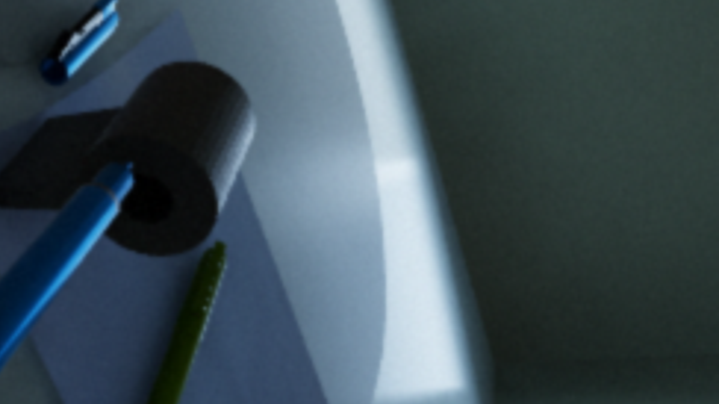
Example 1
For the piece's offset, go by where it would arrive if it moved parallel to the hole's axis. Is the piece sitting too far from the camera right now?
No
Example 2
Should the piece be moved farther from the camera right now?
Yes
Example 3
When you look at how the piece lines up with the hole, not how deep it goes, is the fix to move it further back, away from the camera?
Yes
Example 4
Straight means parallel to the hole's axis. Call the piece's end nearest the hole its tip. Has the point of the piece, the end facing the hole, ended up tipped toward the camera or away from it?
Away from it
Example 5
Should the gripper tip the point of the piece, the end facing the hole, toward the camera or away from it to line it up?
Toward the camera
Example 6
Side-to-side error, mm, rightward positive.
-8.7 mm
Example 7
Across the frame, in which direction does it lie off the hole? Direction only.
left
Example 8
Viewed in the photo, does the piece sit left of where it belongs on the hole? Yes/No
Yes
